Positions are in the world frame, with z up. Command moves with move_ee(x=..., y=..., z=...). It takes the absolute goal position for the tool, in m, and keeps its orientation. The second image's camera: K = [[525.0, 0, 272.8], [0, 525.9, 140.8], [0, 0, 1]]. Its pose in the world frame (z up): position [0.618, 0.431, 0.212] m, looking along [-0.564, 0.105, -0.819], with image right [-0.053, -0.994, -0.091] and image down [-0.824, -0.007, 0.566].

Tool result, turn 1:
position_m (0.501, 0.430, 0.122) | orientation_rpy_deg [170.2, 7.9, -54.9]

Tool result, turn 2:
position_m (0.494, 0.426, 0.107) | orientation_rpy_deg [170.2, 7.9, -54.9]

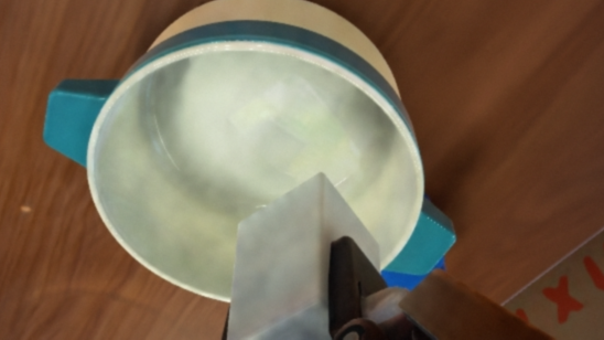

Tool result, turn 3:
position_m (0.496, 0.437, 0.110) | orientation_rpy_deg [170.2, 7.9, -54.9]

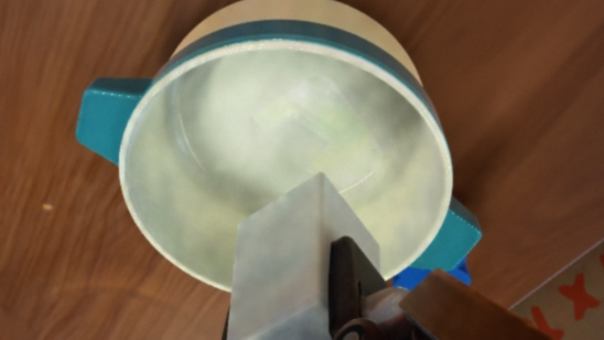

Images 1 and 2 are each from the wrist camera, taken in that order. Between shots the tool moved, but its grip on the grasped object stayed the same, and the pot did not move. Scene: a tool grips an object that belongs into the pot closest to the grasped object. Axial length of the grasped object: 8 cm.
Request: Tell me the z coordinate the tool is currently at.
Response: 0.110

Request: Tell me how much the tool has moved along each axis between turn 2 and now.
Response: (0.002, 0.011, 0.003)

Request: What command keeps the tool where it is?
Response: move_ee(x=0.496, y=0.437, z=0.110)
